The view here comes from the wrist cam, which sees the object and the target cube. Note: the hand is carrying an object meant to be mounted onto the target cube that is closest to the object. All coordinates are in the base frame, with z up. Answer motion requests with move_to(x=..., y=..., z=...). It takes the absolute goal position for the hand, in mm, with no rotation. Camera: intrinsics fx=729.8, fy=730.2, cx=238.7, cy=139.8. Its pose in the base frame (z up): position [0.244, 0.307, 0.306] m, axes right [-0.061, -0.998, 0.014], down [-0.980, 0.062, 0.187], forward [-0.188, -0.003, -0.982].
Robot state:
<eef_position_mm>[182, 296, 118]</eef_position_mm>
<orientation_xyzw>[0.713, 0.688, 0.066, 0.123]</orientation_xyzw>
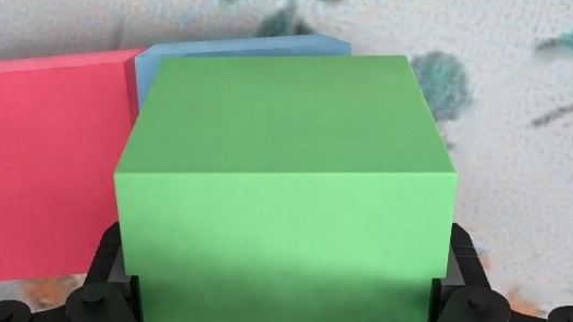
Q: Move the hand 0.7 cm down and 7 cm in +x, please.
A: move_to(x=252, y=296, z=111)
